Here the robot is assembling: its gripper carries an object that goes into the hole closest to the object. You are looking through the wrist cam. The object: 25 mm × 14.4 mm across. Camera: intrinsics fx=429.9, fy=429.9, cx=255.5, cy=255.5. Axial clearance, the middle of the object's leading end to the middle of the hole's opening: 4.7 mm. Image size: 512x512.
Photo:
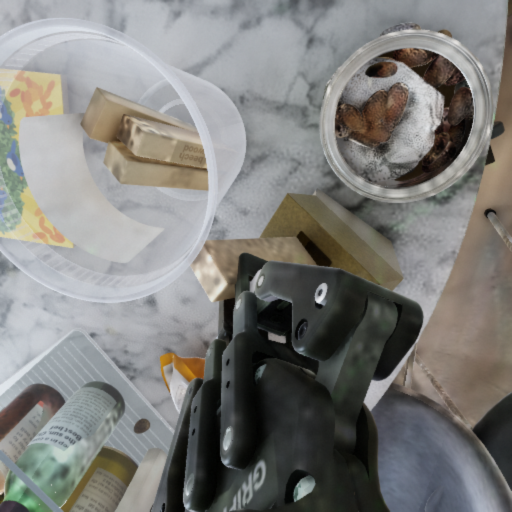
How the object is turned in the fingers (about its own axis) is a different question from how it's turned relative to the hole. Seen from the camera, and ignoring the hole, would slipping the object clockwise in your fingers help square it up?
No
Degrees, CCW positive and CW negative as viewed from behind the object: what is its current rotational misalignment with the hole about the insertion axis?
-7.6°
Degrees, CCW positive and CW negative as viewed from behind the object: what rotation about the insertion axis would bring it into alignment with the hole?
7.6°
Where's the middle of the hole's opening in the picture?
(308, 256)
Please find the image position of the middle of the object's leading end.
(300, 260)
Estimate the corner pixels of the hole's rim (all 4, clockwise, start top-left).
(301, 230), (332, 262), (315, 283), (285, 251)
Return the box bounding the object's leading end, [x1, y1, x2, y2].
[281, 236, 321, 285]
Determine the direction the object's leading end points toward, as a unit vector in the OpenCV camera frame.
[0.65, -0.06, 0.76]
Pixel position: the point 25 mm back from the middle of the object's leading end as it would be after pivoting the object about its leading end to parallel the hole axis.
(273, 263)
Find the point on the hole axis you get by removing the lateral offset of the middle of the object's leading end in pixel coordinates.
(303, 257)
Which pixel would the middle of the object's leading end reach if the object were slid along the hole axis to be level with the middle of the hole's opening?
(305, 260)
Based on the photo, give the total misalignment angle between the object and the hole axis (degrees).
0.1
